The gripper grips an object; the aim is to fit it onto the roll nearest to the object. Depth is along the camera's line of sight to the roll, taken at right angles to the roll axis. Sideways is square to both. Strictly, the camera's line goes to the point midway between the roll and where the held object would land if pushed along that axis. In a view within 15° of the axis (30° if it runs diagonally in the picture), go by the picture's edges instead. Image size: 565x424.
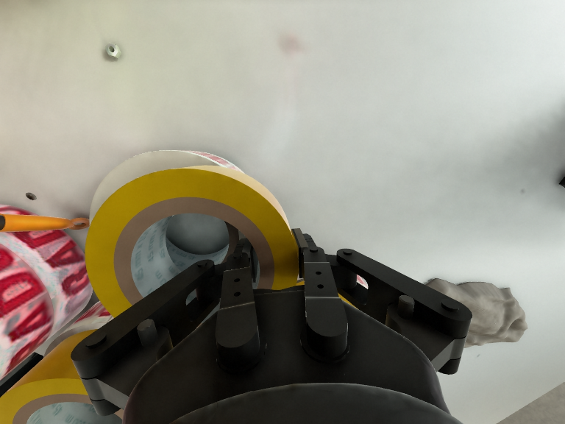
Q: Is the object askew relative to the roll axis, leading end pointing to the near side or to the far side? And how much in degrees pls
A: 1° to the far side
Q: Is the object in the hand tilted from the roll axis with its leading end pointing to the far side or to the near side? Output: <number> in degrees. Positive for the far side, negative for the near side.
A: 1
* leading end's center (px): x=214, y=244
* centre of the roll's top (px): x=180, y=238
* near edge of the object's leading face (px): x=263, y=185
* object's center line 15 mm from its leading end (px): x=209, y=252
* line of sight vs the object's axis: 28°
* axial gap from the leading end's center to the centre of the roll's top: 1.9 mm
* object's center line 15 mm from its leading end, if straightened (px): x=209, y=252
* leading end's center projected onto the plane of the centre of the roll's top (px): x=215, y=242
